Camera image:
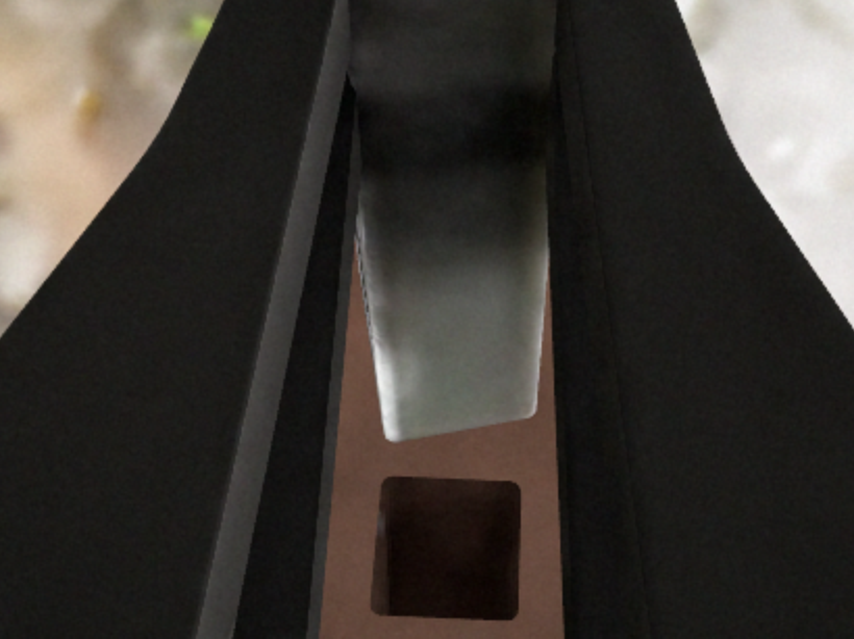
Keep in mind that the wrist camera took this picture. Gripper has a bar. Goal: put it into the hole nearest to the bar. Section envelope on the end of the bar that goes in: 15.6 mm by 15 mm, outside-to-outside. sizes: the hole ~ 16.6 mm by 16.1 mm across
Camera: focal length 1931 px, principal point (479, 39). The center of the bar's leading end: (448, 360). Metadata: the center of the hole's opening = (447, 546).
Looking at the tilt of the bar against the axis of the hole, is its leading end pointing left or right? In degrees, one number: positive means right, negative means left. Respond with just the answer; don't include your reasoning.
1
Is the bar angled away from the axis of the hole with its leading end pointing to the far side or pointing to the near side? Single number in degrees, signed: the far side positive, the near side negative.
9
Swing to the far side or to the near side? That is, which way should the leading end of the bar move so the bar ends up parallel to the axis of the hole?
near side
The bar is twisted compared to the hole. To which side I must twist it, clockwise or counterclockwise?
Clockwise
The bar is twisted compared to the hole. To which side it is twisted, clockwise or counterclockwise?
Counterclockwise
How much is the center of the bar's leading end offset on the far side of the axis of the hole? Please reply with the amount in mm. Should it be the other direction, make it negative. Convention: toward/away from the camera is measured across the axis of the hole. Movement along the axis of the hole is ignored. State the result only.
3.0
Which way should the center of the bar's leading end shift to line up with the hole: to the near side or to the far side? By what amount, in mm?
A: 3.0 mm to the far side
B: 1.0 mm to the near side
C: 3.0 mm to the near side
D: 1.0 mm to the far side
C
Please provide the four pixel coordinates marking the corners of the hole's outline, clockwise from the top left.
(380, 475), (522, 481), (517, 621), (369, 615)
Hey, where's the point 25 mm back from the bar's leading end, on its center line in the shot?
(444, 249)
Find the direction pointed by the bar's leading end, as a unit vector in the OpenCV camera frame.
[0.00, 0.53, 0.85]
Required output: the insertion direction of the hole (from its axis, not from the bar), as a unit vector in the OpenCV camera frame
[-0.01, 0.65, 0.76]
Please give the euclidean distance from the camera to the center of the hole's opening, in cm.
22.0 cm
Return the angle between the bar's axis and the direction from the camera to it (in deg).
23
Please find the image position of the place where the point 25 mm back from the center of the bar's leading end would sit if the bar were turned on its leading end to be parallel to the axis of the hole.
(448, 212)
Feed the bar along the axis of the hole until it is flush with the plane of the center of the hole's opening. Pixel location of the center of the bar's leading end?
(448, 521)
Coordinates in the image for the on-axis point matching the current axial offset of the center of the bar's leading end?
(447, 387)
